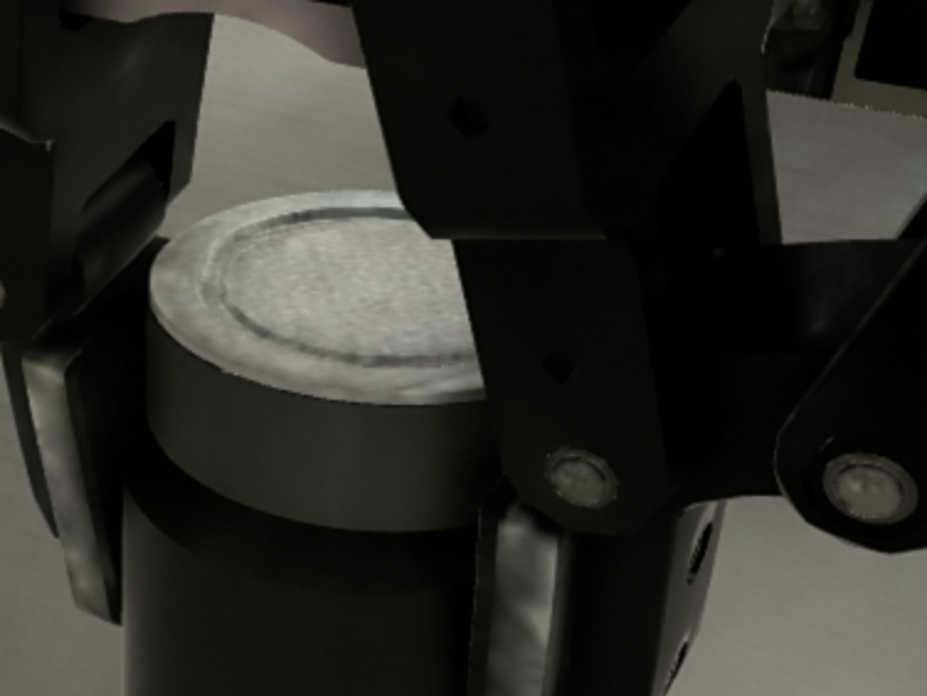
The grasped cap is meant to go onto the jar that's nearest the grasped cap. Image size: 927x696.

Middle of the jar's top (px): (341, 464)
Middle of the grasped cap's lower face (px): (366, 407)
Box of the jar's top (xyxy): [125, 363, 566, 592]
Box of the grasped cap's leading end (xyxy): [147, 309, 594, 531]
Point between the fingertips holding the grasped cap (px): (337, 657)
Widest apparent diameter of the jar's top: 443 px
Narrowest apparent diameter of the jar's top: 229 px
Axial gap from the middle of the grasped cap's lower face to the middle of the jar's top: 4.5 mm
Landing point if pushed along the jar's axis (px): (361, 449)

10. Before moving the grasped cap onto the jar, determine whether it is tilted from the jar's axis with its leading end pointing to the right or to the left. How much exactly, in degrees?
0 deg

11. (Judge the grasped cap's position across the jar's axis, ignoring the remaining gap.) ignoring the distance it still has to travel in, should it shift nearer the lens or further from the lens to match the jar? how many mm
nearer the lens, 3.0 mm
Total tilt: 1 deg
